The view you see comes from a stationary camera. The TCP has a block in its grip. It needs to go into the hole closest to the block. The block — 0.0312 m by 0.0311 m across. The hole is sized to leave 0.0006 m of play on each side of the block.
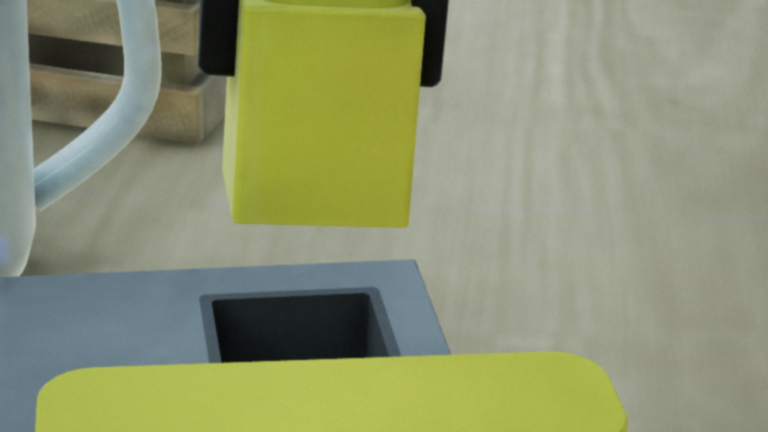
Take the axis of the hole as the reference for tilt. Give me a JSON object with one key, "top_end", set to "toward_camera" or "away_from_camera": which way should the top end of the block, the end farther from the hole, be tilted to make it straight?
{"top_end": "toward_camera"}
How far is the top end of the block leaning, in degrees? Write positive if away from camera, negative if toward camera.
+8°
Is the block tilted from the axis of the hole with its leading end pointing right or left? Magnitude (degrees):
left, 2°
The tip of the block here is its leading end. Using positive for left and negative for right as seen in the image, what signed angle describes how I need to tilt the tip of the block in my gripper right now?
-2°
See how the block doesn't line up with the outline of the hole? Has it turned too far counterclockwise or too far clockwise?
clockwise
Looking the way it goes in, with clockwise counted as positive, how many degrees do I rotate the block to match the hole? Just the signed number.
-2
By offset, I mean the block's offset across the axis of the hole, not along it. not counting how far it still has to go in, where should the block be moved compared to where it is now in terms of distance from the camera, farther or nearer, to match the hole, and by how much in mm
farther, 12 mm
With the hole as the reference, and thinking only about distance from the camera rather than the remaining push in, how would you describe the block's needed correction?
Further from the camera
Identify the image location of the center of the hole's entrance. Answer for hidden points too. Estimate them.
[300, 336]
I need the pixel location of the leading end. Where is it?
[312, 197]
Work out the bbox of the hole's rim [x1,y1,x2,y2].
[211, 292, 394, 383]
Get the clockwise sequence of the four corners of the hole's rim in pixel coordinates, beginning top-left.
[211, 299], [368, 292], [394, 374], [225, 383]
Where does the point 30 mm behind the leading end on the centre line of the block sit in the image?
[323, 36]
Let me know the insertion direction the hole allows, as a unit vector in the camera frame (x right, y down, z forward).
[-0.04, 0.90, 0.44]
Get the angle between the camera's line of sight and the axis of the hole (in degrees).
60°
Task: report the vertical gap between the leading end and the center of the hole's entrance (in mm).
36 mm
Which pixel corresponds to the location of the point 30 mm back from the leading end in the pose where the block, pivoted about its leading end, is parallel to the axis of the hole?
[315, 43]
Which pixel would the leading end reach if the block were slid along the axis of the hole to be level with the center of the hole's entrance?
[308, 368]
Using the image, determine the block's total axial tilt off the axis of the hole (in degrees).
8°
